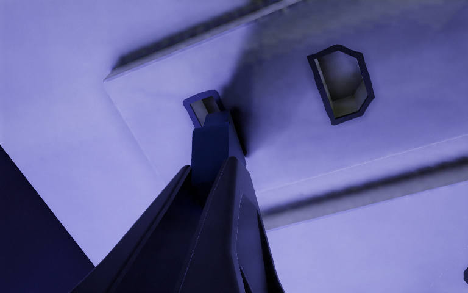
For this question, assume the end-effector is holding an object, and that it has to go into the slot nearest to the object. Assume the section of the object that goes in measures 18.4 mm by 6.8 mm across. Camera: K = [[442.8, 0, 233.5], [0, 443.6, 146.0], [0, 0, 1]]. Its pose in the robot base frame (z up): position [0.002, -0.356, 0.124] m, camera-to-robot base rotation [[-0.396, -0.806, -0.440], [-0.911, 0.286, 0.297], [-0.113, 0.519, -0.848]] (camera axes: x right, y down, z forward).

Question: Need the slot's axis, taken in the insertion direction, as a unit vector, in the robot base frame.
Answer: [0.00, 0.00, -1.00]
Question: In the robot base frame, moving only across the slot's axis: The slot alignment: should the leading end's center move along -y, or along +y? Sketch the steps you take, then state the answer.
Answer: Move right ≈ -4.1 mm, along [-0.61, -0.79, 0.00]
Move to the far side ≈ -1.3 mm, along [-0.79, 0.61, 0.00]
y: -4.1 × -0.79 + -1.3 × 0.61 = 2.4 mm
Answer: +y
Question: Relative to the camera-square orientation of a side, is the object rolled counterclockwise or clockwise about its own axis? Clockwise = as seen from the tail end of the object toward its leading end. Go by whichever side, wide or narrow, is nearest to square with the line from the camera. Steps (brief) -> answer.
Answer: Across its leading end, its midline runs from (215, 142) to (238, 137)
Square to the camera, that would run from (215, 137) to (238, 142)
So it's rolled about 27° counterclockwise
Answer: Counterclockwise
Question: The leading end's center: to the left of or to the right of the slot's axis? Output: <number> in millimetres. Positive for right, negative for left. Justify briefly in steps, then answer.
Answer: Leading end at (227, 140), slot at (215, 128)
Gap along the axis ≈ 2.2 mm
Pushed straight in, it lands at (228, 136)
Its miss has a component of 14.4 px right
Scale that way ≈ 3.48 px/mm
Offset = 14.4 / 3.48 = 4.1 mm
Answer: 4.1
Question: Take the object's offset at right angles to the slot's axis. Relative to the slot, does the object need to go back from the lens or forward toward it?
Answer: Forward toward the lens, 1.3 mm.
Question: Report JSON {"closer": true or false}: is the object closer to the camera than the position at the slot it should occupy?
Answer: {"closer": false}
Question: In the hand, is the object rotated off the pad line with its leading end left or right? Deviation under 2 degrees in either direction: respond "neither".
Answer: neither
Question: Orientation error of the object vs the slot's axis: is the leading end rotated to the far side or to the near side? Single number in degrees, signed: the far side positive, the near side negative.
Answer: -1
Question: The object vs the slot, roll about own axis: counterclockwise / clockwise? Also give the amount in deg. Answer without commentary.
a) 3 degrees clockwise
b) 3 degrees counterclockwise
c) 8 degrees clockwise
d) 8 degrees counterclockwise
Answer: c
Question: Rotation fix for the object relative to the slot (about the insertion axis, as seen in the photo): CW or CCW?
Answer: CCW
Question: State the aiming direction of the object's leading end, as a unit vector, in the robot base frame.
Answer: [0.03, 0.00, -1.00]
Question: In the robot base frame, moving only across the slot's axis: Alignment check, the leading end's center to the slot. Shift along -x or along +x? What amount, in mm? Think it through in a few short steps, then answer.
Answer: Move right ≈ -4.1 mm, along [-0.61, -0.79, 0.00]
Move to the far side ≈ -1.3 mm, along [-0.79, 0.61, 0.00]
x: -4.1 × -0.61 + -1.3 × -0.79 = 3.5 mm
Answer: +x, 3.5 mm
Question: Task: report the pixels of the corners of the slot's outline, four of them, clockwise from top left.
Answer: (188, 103), (212, 94), (240, 151), (217, 158)
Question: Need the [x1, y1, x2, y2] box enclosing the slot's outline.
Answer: [188, 94, 240, 158]
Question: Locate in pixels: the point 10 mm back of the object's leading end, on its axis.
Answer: (222, 159)
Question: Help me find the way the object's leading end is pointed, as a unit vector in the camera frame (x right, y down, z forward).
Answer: [0.10, -0.54, 0.84]
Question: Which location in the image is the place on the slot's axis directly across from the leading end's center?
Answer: (214, 132)
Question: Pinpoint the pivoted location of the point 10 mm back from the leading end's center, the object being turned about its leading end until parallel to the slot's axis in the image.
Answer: (222, 159)
